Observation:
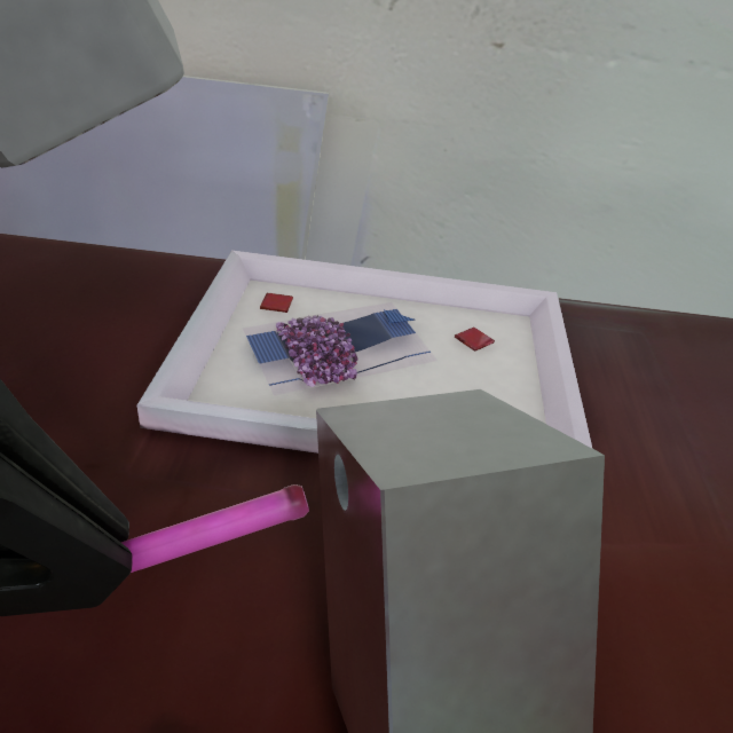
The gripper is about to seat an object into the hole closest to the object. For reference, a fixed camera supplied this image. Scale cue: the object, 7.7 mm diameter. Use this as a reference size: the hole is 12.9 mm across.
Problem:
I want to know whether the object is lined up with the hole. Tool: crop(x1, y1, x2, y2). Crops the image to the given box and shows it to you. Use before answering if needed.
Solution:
crop(170, 370, 380, 580)
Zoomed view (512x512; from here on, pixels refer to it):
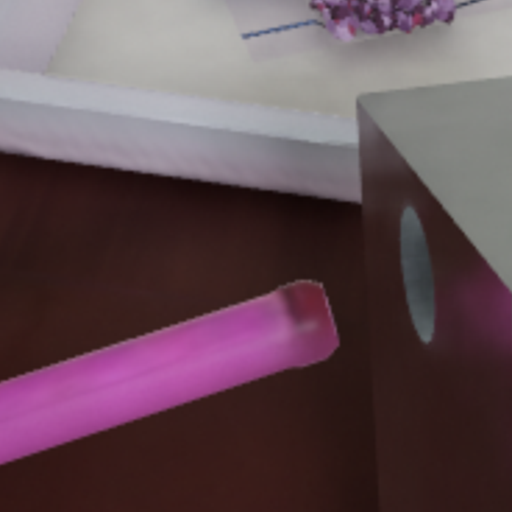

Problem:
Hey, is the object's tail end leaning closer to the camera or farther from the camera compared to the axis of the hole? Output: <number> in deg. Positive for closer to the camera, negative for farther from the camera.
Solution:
-11

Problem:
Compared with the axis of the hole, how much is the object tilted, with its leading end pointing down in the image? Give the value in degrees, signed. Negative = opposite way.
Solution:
-9

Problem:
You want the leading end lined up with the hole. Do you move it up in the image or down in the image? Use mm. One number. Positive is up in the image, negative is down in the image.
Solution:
2.5

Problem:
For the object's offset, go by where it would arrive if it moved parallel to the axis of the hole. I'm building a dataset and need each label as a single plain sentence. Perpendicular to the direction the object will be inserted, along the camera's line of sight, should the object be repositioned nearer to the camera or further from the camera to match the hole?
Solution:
It should be repositioned nearer to the camera.

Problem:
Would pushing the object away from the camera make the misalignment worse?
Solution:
Yes
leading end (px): (330, 313)
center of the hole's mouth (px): (416, 274)
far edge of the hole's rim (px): (403, 276)
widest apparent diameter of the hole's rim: 138 px
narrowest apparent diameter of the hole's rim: 29 px
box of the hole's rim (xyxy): [400, 206, 434, 343]
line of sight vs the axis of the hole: 78 degrees
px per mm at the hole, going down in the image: 10.6
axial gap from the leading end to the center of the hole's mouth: 8.2 mm
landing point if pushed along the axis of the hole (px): (413, 300)
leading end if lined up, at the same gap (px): (332, 286)
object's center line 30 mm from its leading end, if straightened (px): (6, 364)
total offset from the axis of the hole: 4.1 mm
